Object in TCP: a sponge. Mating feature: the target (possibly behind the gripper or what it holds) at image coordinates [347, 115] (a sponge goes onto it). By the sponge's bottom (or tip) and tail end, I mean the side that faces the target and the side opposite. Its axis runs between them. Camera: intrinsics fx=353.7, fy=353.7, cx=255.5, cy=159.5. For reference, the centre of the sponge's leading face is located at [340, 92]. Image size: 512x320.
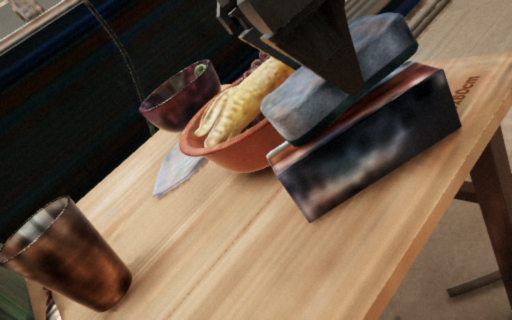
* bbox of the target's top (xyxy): [264, 59, 444, 177]
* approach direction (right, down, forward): [0.51, 0.72, 0.46]
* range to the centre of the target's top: 27.6 cm
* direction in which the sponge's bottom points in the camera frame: [0.63, 0.69, 0.37]
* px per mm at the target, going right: 1.4
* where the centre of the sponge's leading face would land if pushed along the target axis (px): [348, 108]
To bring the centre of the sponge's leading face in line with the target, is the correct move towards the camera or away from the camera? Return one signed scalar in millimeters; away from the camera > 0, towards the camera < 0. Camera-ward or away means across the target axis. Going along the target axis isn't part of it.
-8
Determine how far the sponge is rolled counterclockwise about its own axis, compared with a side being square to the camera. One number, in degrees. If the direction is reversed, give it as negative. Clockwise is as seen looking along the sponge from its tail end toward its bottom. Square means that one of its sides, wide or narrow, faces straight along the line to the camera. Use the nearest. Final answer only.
13
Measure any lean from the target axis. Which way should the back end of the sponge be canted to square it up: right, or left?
It should be canted right.
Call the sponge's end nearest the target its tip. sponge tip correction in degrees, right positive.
-8
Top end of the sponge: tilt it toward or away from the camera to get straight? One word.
toward
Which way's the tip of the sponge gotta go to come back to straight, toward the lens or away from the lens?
Away
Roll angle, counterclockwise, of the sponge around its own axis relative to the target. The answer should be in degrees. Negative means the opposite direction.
2
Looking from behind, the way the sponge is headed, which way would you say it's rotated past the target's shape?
Counterclockwise.
